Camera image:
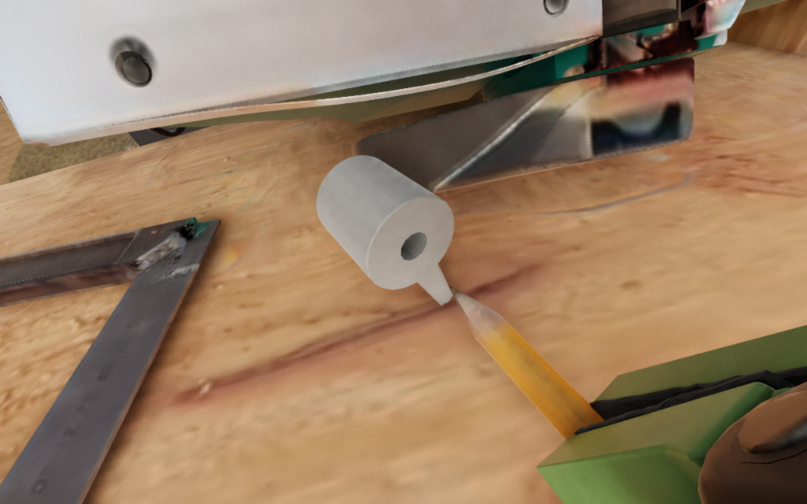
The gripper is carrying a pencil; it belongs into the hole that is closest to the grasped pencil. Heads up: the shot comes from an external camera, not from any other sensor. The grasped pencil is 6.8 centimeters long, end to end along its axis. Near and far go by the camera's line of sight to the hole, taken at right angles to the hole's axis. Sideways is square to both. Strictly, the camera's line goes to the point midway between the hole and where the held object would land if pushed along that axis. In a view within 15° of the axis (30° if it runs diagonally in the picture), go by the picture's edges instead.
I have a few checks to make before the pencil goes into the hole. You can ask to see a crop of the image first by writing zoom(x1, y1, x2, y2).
zoom(360, 220, 570, 430)
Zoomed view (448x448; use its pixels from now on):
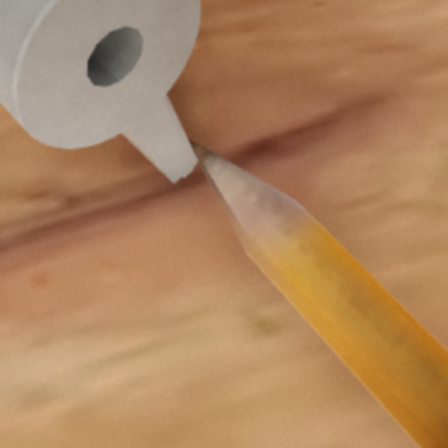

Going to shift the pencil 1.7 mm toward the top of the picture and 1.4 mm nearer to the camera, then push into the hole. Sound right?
Not yet. Tilt the pencil's rear end 5° toward the top of the picture, pivoting on its leading end. Then make that move, and guide it straight in.

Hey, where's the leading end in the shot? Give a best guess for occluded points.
[188, 138]

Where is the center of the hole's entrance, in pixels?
[115, 57]

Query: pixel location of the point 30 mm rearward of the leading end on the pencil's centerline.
[408, 370]

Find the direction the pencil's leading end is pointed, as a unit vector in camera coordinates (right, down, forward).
[-0.53, -0.59, 0.61]

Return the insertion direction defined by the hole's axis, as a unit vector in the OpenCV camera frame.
[-0.57, -0.52, 0.64]

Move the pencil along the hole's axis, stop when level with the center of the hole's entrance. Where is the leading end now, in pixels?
[112, 72]
